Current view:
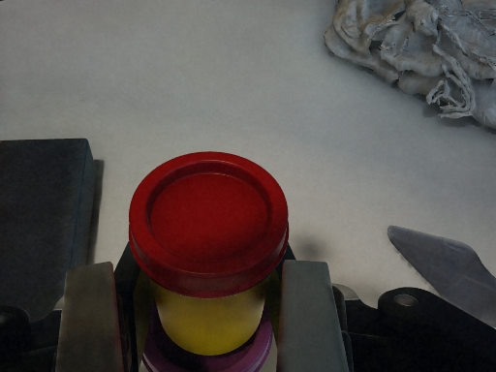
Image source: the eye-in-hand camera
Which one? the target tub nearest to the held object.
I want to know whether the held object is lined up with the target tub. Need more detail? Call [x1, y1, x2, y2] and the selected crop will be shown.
[80, 102, 350, 372]
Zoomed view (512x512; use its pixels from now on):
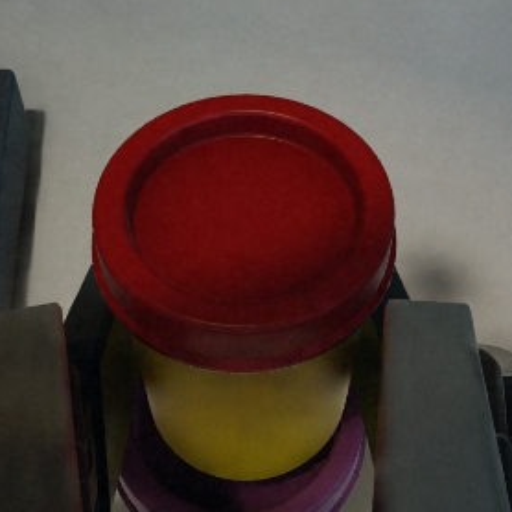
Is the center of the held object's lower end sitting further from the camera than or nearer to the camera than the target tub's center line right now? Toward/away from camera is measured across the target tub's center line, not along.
Further
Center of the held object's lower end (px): (248, 387)
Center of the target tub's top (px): (237, 407)
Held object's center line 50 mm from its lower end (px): (245, 228)
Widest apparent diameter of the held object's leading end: 196 px
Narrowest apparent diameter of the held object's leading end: 178 px
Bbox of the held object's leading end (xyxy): [150, 304, 345, 483]
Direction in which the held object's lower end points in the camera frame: [-0.05, 0.65, 0.76]
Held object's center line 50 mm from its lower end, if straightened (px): (244, 222)
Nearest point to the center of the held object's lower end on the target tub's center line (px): (237, 404)
